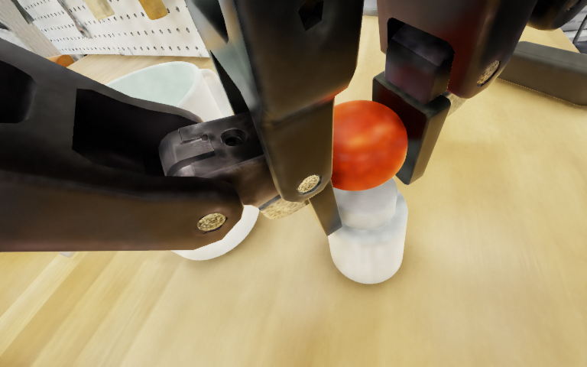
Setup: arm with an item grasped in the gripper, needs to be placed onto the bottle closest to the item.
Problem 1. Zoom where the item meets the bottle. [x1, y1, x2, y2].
[240, 80, 420, 260]
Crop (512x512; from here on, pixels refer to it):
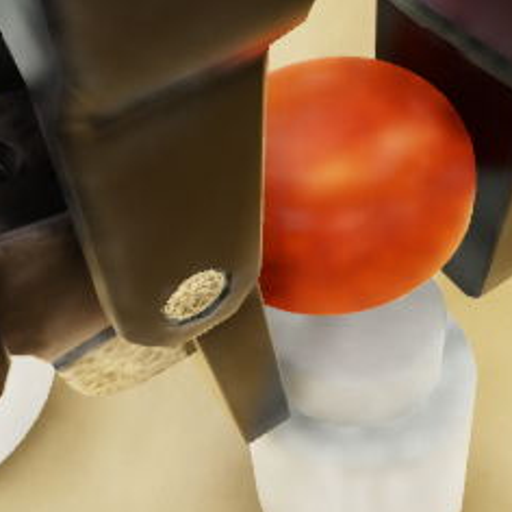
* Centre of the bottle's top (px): (349, 306)
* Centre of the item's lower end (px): (325, 200)
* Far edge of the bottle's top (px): (345, 240)
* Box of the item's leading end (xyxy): [195, 100, 471, 318]
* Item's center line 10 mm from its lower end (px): (321, 139)
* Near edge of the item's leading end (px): (330, 318)
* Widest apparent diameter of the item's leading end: 277 px
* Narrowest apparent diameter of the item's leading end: 216 px
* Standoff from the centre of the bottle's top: 0.0136 m
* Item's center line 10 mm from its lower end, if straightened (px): (320, 127)
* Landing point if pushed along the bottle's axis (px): (330, 278)
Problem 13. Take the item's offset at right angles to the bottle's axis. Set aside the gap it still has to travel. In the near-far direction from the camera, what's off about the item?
It's too far from the camera.
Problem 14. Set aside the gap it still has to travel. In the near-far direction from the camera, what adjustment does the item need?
Move it nearer the camera.
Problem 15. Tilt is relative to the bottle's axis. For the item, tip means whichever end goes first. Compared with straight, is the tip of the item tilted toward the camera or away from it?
The tip is tilted 9.7° away from the camera.
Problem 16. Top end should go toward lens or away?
away
